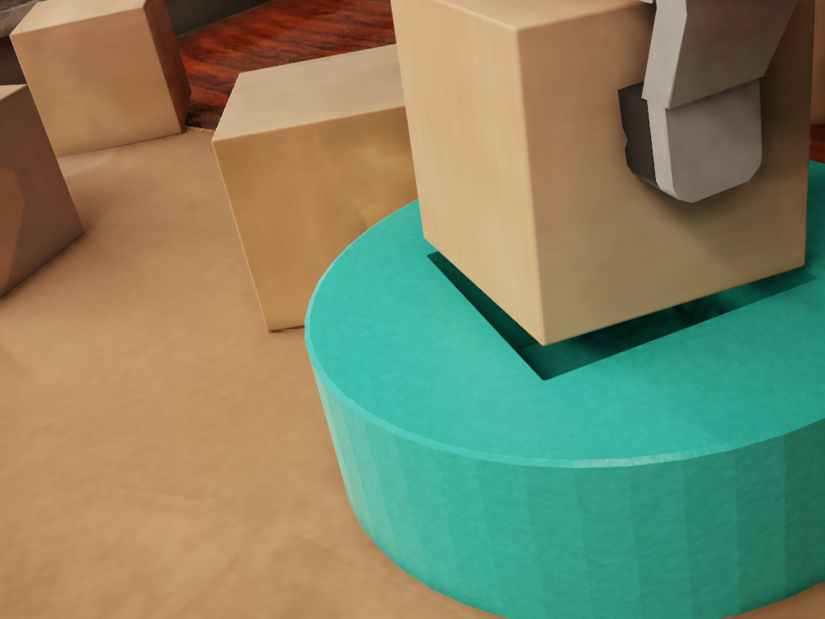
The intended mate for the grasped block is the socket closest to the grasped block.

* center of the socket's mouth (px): (605, 265)
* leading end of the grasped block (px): (599, 251)
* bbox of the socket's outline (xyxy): [425, 179, 819, 381]
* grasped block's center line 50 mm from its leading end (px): (588, 17)
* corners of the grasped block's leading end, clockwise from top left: (423, 238), (642, 180), (806, 266), (542, 348)
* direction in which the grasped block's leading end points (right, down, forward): [0.12, 0.88, 0.45]
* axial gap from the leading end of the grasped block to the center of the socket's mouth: 3.7 mm
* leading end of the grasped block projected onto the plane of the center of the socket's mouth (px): (601, 266)
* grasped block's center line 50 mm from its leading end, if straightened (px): (575, 22)

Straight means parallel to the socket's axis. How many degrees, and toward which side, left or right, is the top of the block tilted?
3 degrees, right

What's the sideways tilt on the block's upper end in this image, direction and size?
Right, 3°

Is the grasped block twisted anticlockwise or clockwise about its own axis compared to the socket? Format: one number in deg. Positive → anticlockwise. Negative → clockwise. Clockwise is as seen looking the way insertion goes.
1

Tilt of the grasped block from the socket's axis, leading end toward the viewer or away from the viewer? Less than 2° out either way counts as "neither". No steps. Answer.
toward

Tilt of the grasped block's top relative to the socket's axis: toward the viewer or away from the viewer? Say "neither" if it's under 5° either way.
neither

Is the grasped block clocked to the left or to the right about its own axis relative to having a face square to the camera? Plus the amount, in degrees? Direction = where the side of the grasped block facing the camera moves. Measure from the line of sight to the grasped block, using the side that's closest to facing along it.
right, 29°
